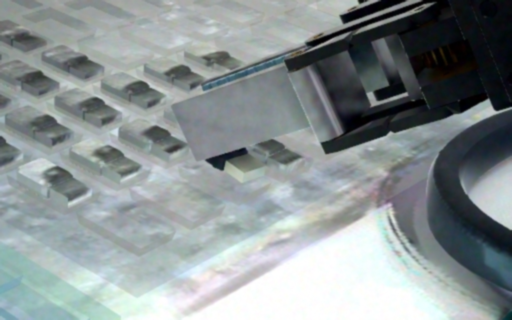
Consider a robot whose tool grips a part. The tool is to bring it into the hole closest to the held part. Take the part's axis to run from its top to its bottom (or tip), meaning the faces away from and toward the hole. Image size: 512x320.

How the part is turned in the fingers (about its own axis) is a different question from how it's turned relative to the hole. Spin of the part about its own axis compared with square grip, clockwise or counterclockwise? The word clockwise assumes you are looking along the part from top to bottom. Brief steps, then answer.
Across its bottom, its midline runs from (201, 146) to (252, 182)
Square in the fingers, that would run from (193, 150) to (260, 177)
So it's rolled about 21° clockwise
Answer: clockwise
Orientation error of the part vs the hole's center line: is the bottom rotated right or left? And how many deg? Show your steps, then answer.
Bottom at (226, 164)
10 mm back along its center line: (231, 141)
If it were straight, that would be at (228, 141)
The difference has a component of 2.9 px right
At about 2.63 px/mm, that's 2.9 / 2.63 = 1.1 mm
Its top leans asin(1.1 / 10) = 6° that way, so its bottom points left
Answer: left, 6°
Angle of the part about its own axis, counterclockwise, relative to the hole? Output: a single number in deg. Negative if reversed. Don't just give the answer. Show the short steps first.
Across its bottom, its midline runs from (201, 146) to (252, 182)
Matched to the hole, that would run from (198, 147) to (254, 181)
So it's rolled about 5° clockwise
Answer: -5
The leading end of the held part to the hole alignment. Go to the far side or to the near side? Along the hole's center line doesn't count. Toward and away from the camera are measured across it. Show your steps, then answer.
Bottom at (226, 164), hole at (224, 172)
Gap along the axis ≈ 8.1 mm
Pushed straight in, it lands at (224, 182)
Its miss has a component of 9.6 px to the near side
Scale that way ≈ 1.22 px/mm
Offset = 9.6 / 1.22 = 7.9 mm
Answer: far side
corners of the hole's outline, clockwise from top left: (174, 164), (207, 149), (273, 181), (241, 197)
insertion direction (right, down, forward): [-0.09, 0.88, 0.46]
